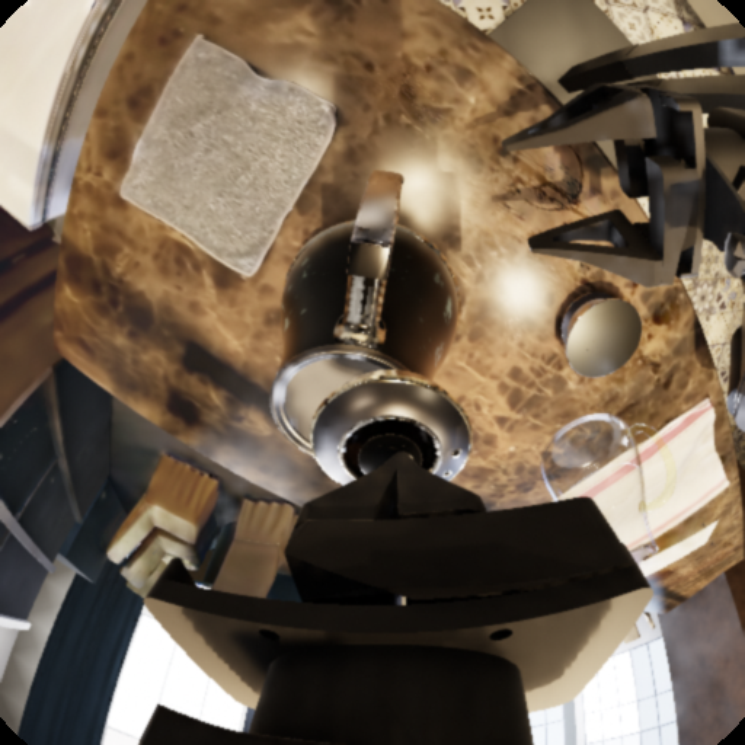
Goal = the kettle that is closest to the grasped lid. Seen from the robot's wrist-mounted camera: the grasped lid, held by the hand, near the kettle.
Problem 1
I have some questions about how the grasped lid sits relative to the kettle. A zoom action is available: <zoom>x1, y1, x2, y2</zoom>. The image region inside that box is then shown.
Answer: <zoom>260, 170, 670, 580</zoom>
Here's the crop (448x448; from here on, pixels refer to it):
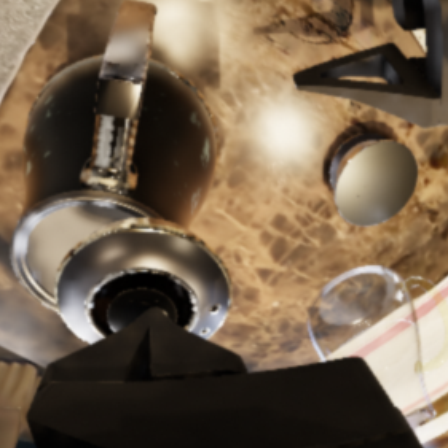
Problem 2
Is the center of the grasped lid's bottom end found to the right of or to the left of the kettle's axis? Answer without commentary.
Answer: right
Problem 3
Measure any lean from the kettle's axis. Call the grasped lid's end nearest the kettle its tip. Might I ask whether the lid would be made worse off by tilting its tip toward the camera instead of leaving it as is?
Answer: No
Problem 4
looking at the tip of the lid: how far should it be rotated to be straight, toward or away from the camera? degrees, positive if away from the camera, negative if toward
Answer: -6°
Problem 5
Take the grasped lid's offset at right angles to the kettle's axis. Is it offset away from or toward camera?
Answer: Toward
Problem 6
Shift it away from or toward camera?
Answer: Away
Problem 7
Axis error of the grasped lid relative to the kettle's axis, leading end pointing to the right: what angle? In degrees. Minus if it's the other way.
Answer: 0
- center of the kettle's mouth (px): (94, 270)
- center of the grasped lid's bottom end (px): (143, 281)
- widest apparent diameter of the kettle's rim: 163 px
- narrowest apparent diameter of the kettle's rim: 117 px
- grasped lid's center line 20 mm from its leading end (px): (142, 310)
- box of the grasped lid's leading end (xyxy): [70, 216, 217, 331]
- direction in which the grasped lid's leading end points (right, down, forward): [0.07, -0.50, 0.86]
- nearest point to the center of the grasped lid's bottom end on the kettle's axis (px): (91, 288)
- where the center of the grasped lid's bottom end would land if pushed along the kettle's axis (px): (144, 262)
